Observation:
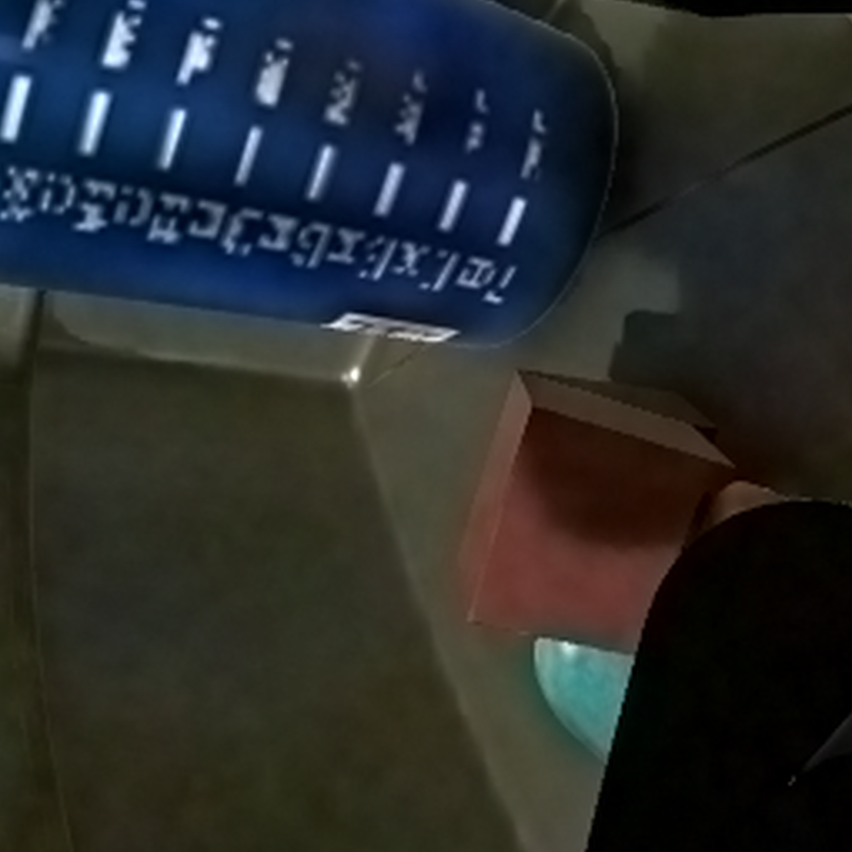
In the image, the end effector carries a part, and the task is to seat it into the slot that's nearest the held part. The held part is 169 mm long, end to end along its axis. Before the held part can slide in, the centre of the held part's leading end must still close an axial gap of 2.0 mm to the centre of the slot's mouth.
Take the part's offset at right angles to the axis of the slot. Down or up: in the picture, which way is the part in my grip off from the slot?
up
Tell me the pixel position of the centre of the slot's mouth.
[693, 531]
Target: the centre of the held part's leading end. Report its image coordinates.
[717, 500]
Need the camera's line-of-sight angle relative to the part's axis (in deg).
36°
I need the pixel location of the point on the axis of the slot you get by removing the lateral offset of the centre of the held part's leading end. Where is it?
[696, 534]
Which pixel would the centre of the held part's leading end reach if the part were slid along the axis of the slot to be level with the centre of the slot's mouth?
[714, 496]
